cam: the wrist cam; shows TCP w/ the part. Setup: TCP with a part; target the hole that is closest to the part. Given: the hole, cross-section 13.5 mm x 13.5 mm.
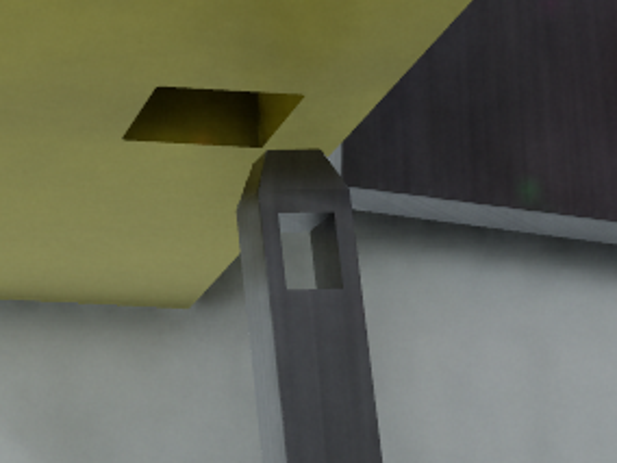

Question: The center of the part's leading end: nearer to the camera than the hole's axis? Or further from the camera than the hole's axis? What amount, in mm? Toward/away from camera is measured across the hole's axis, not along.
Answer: Nearer, 4.5 mm

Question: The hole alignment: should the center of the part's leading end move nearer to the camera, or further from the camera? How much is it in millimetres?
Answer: Further, 4.5 mm

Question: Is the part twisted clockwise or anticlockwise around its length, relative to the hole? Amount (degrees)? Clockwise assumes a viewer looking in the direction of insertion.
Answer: Anticlockwise, 4°

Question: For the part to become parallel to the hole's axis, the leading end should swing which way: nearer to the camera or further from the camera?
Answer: Further

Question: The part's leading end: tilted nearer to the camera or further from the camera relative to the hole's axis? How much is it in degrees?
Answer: Nearer, 7°

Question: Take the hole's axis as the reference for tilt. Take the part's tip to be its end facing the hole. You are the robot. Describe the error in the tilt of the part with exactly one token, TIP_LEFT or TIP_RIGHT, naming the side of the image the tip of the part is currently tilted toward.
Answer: TIP_LEFT

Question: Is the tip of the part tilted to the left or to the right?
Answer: The tip is tilted to the left.
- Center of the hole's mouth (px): (210, 118)
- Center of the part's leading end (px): (286, 155)
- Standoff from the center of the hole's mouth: 5.7 mm
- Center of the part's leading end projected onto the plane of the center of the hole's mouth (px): (281, 95)
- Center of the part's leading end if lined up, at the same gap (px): (214, 176)
